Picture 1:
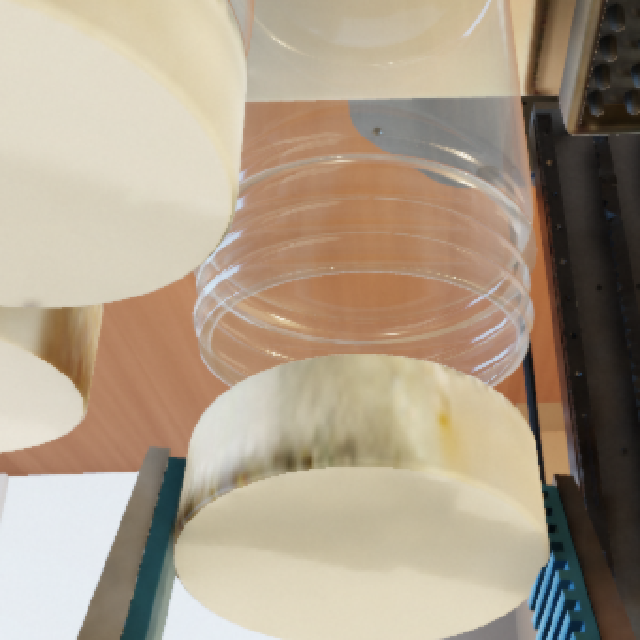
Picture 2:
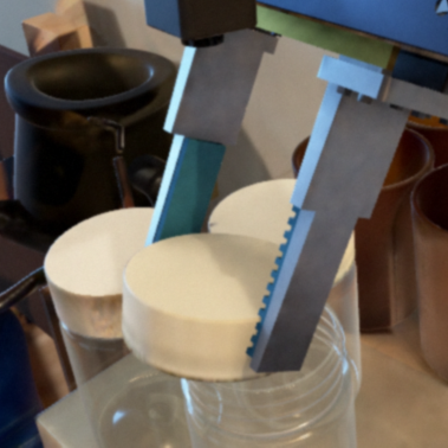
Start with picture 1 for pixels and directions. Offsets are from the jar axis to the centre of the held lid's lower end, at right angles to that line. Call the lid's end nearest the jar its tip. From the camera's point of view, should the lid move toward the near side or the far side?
Toward the near side.
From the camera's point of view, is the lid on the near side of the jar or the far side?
The far side.
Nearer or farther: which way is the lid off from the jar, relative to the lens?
Farther
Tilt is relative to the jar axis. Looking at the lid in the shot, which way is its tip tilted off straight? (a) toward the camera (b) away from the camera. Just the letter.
b
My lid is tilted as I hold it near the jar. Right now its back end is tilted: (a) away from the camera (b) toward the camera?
b
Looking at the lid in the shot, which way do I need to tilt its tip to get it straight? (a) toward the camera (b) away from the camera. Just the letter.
a
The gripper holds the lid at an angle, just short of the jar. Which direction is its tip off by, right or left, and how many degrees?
Right, 2 degrees
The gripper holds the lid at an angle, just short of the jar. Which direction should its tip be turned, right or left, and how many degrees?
Left, 2 degrees
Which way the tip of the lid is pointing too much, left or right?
It points too much to the right.
